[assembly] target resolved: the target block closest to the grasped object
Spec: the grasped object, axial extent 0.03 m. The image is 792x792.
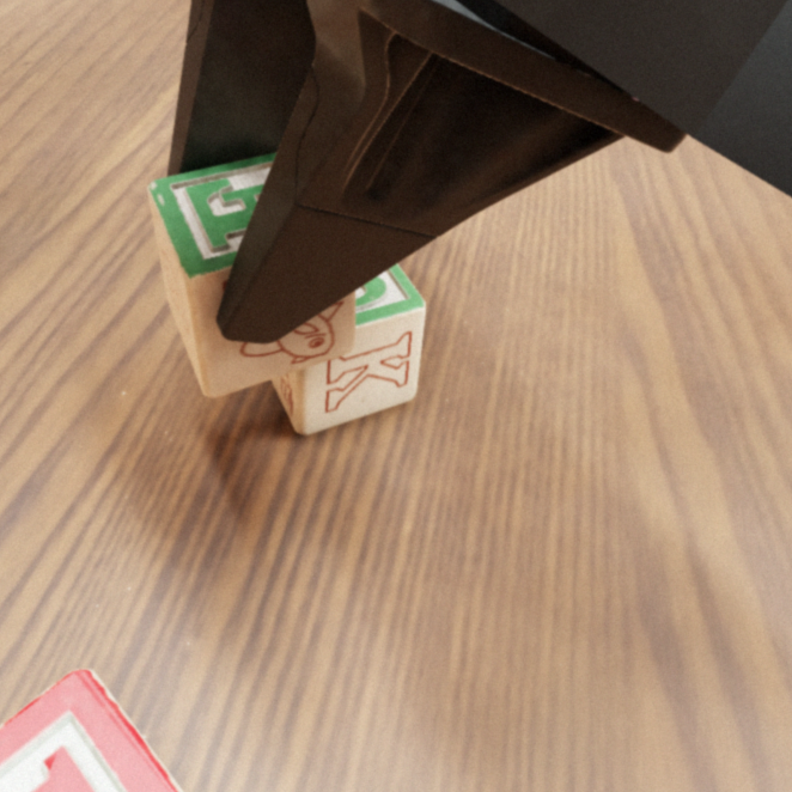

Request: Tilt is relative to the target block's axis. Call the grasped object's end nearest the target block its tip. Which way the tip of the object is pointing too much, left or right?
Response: It points too much to the right.

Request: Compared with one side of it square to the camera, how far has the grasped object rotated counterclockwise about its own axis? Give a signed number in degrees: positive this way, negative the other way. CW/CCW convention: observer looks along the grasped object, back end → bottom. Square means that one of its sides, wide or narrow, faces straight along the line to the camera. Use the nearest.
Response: +14

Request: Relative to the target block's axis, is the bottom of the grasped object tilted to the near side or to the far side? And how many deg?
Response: 1° to the far side

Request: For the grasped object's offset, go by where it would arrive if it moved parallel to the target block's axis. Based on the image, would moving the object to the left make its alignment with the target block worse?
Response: Yes

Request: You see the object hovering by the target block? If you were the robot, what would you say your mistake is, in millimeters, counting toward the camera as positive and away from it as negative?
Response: +16.3 mm

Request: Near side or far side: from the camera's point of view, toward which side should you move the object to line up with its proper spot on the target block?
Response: Far side
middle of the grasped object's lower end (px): [259, 325]
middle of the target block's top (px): [339, 279]
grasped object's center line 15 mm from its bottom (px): [254, 268]
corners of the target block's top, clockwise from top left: [251, 255], [373, 226], [430, 305], [298, 343]
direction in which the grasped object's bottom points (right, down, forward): [-0.05, 0.80, 0.60]
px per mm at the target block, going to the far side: 3.0
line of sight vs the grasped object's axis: 46°
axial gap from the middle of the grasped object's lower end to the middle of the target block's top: 2.3 mm
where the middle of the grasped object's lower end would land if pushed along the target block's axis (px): [260, 333]
